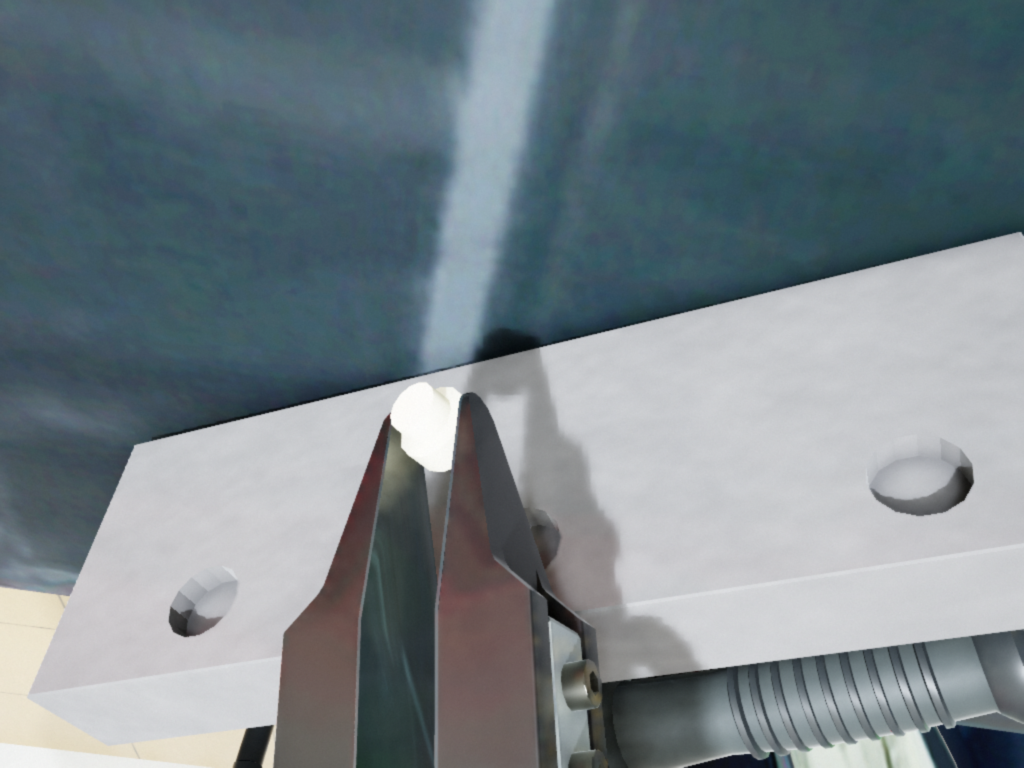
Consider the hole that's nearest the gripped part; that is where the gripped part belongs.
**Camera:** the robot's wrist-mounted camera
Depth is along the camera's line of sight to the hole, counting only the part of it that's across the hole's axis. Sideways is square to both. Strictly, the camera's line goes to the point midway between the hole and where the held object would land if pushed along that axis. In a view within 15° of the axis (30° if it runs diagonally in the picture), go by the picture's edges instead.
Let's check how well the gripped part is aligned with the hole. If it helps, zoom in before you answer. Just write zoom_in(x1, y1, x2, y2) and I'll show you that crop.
zoom_in(280, 368, 680, 768)
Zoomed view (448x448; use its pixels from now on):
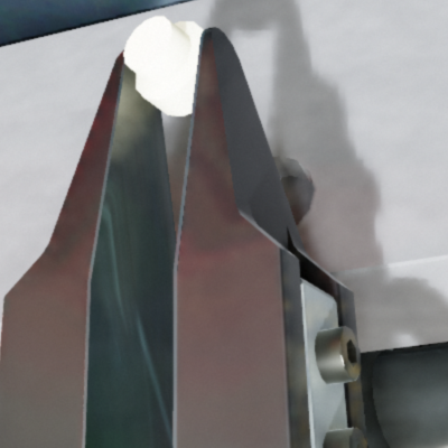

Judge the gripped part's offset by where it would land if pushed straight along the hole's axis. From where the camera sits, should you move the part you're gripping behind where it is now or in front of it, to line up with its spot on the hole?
Behind

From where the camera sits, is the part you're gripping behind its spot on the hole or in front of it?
In front

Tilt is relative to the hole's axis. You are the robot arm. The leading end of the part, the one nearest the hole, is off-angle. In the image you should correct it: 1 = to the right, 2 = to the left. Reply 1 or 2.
2

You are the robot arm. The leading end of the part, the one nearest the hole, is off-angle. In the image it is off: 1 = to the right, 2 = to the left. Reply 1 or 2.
1

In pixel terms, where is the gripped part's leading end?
(194, 79)

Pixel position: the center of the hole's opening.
(267, 197)

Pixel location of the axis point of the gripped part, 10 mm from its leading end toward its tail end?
(147, 42)

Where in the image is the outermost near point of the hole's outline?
(289, 231)

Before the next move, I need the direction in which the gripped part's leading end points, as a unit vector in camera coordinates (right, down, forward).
[0.57, 0.52, 0.64]

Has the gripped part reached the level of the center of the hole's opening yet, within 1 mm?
No

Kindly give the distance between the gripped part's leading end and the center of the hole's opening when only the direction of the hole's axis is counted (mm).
35

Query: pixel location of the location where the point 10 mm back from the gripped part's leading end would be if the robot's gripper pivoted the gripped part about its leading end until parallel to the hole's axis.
(164, 31)

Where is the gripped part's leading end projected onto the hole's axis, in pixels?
(179, 61)
